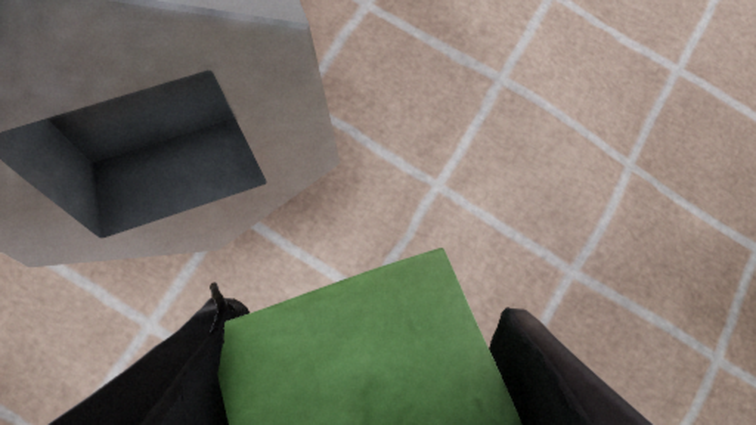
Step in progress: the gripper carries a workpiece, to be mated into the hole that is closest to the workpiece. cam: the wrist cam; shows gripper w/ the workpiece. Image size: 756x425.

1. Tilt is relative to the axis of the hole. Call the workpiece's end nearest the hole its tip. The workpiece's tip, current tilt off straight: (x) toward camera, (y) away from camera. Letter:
x
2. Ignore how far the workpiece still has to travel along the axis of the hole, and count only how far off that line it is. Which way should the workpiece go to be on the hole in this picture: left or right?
left
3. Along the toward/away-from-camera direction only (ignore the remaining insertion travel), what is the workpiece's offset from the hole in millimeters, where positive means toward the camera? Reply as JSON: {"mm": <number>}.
{"mm": -1}
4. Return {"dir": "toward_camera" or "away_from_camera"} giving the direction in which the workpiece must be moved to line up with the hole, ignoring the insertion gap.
{"dir": "toward_camera"}
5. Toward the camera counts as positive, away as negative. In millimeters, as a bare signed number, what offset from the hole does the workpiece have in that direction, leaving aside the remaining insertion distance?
-1
